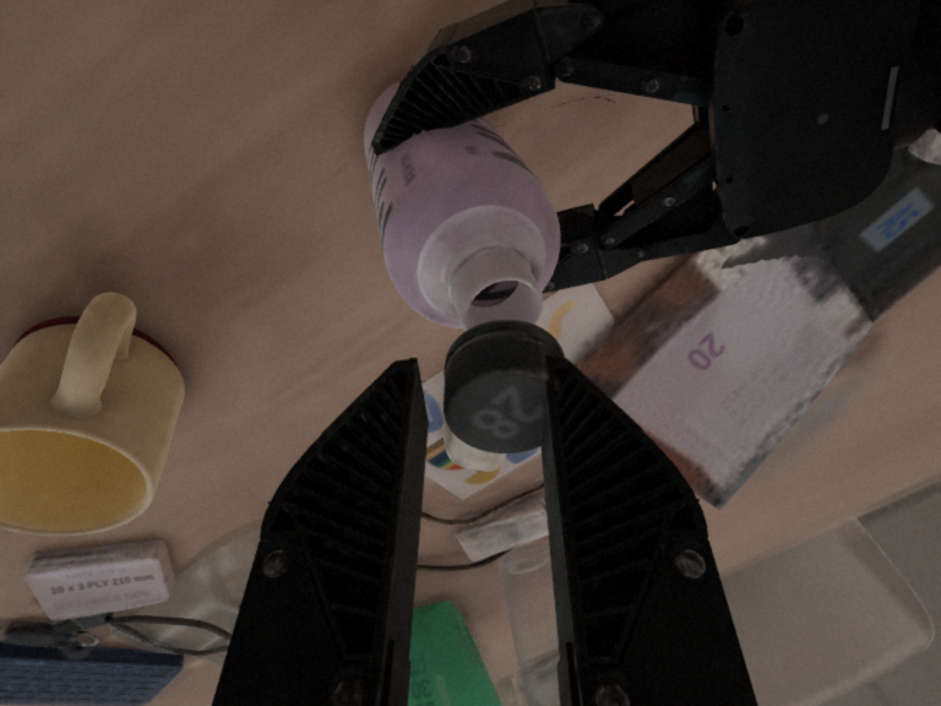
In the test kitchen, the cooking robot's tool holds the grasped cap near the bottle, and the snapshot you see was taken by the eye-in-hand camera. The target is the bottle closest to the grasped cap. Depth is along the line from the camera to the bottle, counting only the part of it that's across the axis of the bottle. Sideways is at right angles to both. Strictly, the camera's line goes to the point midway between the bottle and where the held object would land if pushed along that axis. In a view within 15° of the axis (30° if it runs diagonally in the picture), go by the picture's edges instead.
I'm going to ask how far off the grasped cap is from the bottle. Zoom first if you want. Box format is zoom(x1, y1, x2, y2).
zoom(370, 210, 580, 420)
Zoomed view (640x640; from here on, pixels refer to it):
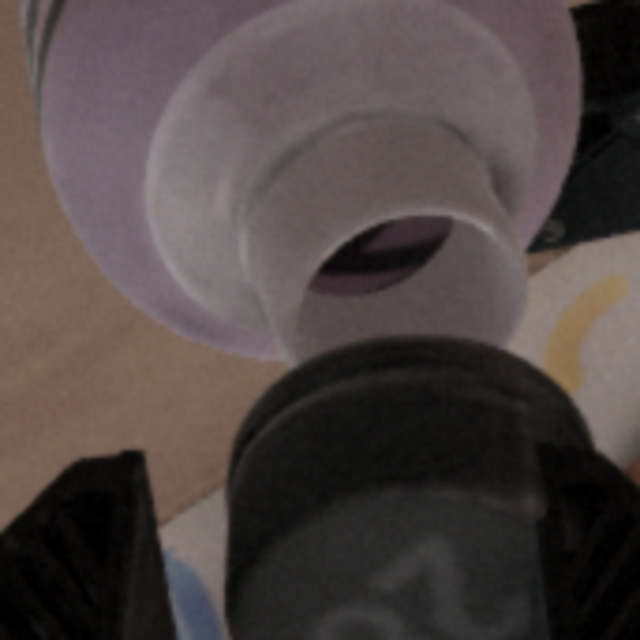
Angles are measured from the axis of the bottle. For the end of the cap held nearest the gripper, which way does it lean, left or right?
left
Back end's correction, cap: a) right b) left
a
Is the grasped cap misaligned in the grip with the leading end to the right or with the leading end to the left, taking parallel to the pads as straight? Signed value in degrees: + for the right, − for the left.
0
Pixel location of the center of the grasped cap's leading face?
(411, 475)
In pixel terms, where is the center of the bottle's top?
(408, 312)
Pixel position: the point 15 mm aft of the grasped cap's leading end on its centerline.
(417, 607)
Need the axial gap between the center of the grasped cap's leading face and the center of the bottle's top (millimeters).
22 mm
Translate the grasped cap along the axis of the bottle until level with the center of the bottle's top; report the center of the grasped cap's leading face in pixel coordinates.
(349, 327)
